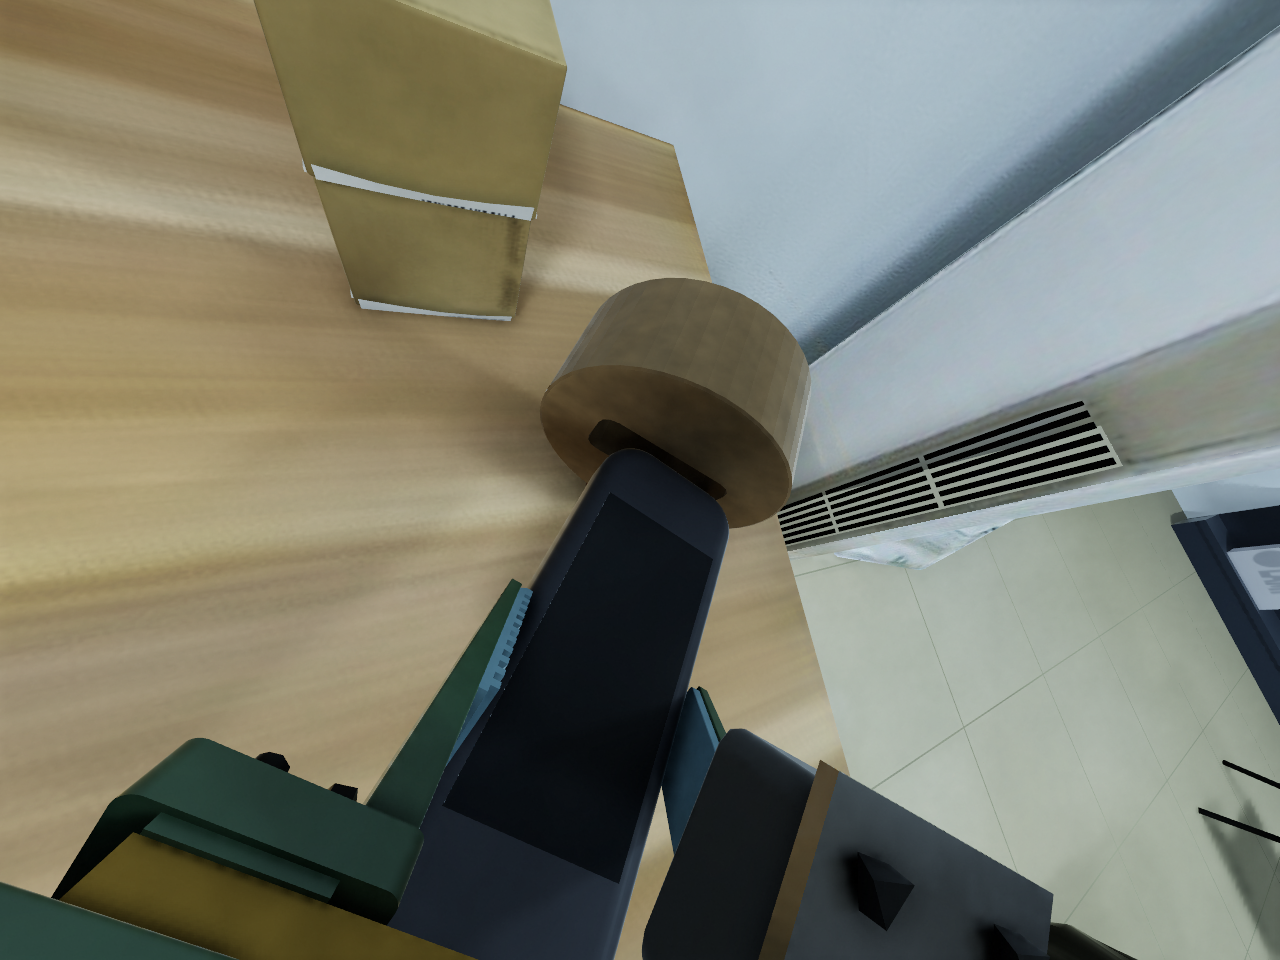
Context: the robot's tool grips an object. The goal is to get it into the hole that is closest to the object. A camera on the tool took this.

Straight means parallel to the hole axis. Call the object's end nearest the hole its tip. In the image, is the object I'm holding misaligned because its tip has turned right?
Yes
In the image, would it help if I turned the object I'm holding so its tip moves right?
No
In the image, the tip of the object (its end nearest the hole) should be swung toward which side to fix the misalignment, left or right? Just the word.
left
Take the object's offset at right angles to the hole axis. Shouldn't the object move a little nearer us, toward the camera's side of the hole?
Yes
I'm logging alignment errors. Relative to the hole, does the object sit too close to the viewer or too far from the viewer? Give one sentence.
It sits too far from the viewer.
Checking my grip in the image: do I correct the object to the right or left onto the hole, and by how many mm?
Left, 8.3 mm
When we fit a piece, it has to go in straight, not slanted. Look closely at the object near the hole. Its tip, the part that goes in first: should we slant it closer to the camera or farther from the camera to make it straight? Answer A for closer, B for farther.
A
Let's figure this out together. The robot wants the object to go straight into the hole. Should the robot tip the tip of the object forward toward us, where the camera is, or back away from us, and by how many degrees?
Forward toward us, 9 degrees.
